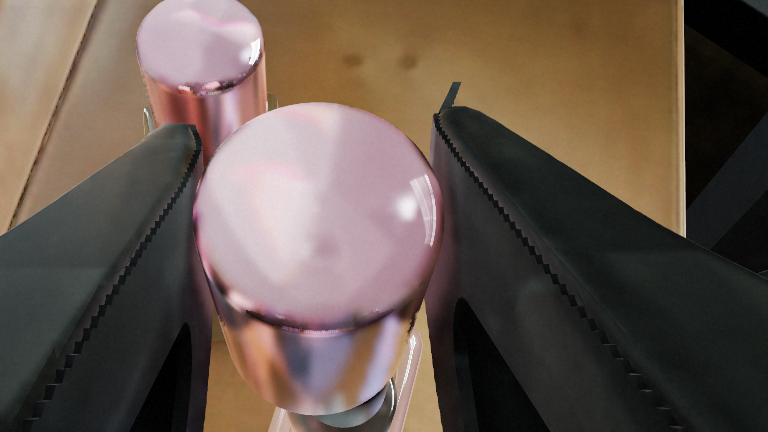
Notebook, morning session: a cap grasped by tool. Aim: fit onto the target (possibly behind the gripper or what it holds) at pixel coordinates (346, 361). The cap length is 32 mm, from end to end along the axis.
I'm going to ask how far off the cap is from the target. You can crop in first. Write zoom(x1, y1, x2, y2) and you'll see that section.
zoom(130, 22, 540, 432)
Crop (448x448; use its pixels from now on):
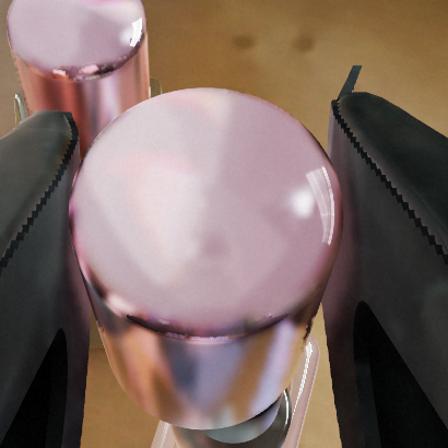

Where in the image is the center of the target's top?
[237, 370]

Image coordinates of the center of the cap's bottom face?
[205, 331]

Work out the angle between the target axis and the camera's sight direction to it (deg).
18°

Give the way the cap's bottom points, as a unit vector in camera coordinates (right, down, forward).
[-0.07, 0.41, 0.91]

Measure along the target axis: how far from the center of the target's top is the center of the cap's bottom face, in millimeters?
17.9 mm

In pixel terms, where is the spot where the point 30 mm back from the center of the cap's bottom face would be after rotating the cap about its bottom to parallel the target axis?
[213, 176]

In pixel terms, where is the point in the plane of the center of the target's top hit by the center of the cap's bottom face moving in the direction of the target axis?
[202, 387]

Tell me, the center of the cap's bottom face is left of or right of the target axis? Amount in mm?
left, 3.7 mm

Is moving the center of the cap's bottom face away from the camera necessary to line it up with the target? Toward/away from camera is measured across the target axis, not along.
yes

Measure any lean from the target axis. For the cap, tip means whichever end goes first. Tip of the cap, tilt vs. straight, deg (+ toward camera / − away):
-4°

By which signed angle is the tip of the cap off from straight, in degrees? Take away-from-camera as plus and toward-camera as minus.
+4°

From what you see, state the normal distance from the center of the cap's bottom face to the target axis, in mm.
4.4 mm
